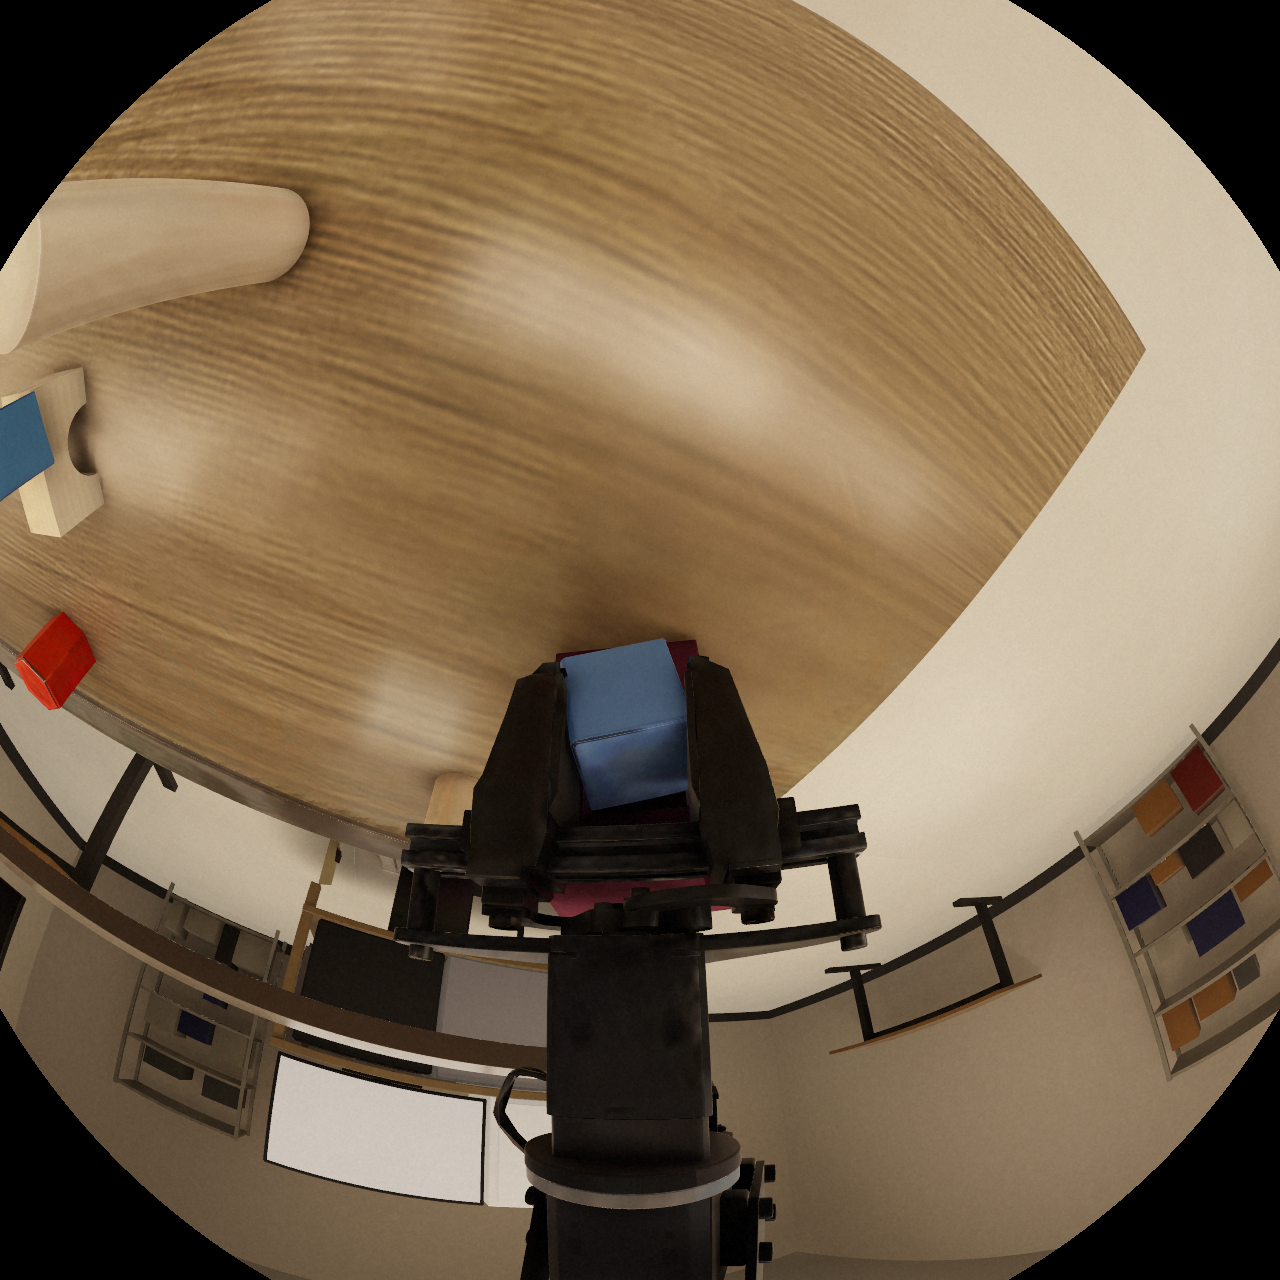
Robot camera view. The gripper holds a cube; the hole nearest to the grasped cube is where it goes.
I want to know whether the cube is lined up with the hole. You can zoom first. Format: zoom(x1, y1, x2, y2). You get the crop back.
zoom(530, 630, 720, 820)
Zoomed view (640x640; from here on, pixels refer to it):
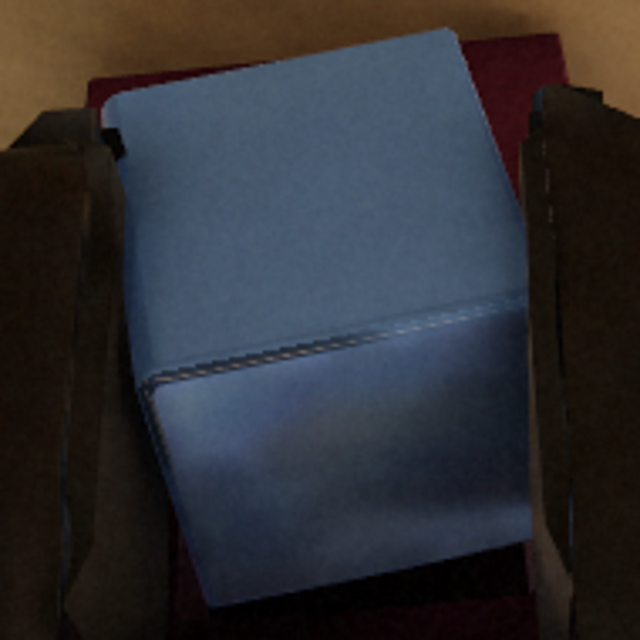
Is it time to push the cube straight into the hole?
No. Roll the cube 9 deg clockwise, as seen from its tail end. Then push it straight in.
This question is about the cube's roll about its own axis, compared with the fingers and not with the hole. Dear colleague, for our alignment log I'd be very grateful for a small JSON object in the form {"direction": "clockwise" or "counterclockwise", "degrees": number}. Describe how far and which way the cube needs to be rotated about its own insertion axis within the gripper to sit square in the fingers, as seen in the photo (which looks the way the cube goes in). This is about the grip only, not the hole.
{"direction": "clockwise", "degrees": 11}
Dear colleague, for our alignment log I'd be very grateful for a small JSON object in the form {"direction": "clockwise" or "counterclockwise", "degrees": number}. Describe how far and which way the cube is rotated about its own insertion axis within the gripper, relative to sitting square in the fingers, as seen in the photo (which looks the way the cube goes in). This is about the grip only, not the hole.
{"direction": "counterclockwise", "degrees": 11}
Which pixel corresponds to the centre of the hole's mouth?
(348, 462)
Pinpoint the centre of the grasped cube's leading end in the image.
(350, 436)
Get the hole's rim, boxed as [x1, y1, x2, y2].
[175, 315, 537, 624]
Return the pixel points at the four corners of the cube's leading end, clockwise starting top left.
(165, 342), (473, 276), (559, 538), (208, 616)
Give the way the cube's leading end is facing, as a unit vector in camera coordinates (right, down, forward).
[0.10, 0.76, 0.64]
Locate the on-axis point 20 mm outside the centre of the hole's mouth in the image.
(321, 306)
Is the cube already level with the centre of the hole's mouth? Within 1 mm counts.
No
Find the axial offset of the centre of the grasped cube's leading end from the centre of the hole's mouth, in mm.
3.5 mm
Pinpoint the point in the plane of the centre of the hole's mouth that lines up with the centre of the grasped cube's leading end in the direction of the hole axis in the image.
(354, 461)
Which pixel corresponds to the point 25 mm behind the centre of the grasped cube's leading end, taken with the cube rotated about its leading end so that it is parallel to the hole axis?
(314, 227)
